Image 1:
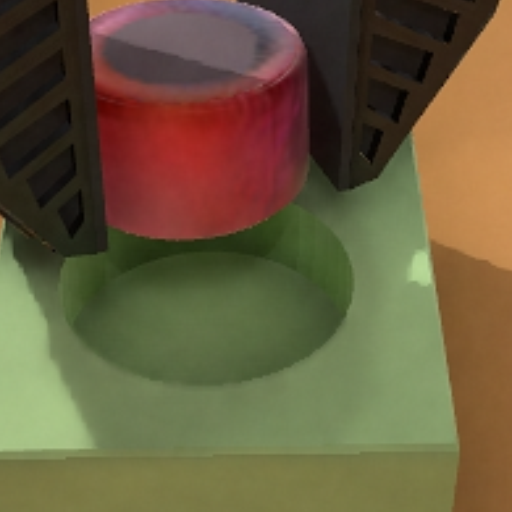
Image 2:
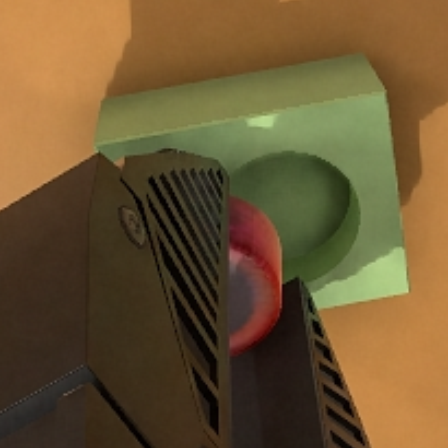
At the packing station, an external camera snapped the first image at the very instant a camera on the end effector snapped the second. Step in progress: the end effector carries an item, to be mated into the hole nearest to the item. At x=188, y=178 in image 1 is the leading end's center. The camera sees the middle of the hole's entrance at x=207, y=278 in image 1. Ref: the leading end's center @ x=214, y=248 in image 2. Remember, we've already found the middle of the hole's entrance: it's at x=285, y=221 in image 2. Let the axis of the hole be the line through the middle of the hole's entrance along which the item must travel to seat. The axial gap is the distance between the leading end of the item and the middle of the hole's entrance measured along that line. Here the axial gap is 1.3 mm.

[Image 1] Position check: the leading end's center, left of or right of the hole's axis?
left

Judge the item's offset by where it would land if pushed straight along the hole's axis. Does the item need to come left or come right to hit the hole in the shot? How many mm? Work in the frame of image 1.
Right, 2 mm

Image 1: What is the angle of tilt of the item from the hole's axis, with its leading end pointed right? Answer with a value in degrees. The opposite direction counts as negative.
1

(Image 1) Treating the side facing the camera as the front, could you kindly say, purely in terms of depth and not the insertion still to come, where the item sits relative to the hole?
Behind it

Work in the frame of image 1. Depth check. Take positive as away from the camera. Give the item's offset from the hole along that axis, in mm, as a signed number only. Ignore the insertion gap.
+14

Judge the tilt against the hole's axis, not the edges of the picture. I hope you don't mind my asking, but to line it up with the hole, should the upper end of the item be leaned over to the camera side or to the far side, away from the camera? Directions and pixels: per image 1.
Camera side

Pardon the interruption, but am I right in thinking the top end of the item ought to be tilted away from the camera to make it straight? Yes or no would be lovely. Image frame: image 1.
No
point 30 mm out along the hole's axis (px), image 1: x=201, y=13
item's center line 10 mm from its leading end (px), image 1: x=183, y=92
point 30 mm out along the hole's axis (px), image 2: x=309, y=325
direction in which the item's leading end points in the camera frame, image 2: [0.03, -0.32, 0.95]
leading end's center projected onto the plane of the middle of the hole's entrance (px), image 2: x=213, y=244
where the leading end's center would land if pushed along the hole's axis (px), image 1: x=188, y=188

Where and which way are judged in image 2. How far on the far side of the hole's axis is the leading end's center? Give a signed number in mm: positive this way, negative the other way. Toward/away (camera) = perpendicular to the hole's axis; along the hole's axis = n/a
2
